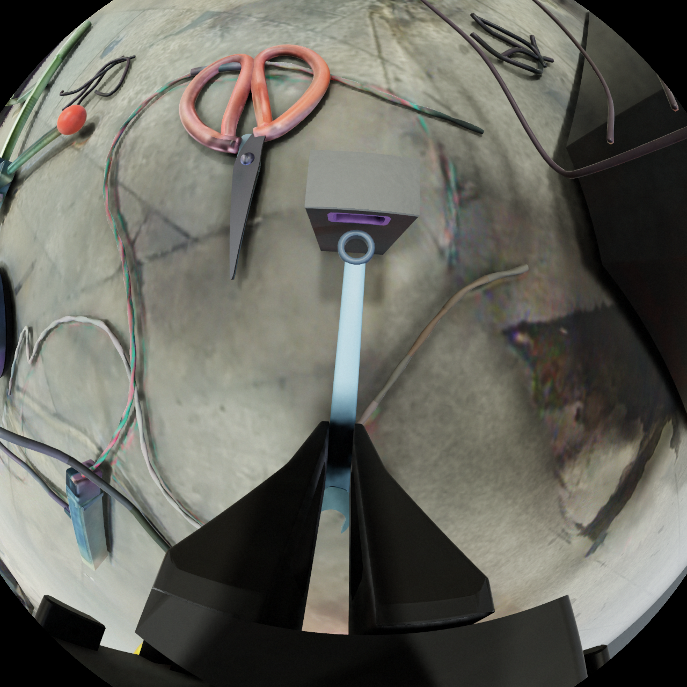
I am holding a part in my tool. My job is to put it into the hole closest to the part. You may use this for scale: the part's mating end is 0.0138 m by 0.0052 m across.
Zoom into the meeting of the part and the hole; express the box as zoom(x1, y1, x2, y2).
zoom(290, 180, 480, 370)
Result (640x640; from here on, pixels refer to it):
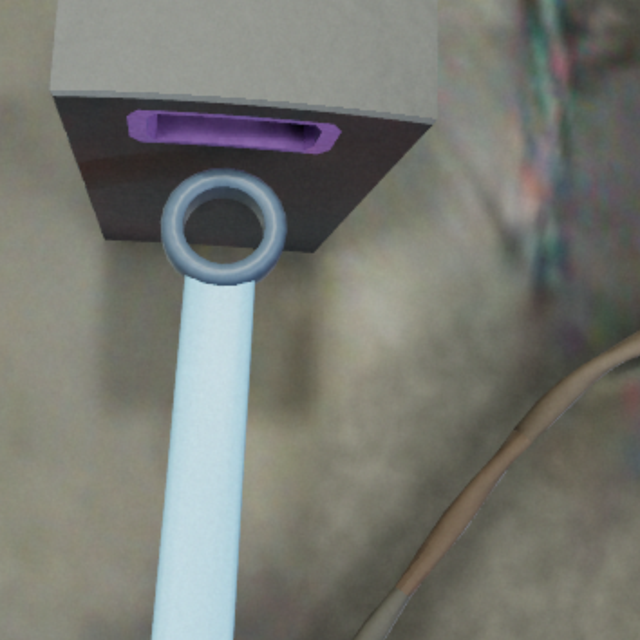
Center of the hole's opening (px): (232, 132)
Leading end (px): (227, 172)
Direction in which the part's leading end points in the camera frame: [0.08, -1.00, -0.04]
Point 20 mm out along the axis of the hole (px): (222, 313)
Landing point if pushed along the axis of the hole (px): (229, 145)

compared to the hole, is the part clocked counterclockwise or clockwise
counterclockwise

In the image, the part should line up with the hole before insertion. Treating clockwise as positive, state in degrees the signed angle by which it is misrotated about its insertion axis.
-3°

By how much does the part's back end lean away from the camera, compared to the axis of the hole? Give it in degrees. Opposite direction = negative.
-6

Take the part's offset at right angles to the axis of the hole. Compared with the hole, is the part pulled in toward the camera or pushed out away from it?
Pushed out

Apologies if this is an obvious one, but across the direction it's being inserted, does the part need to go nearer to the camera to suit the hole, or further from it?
nearer

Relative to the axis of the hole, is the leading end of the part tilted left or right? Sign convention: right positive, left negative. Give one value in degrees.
1
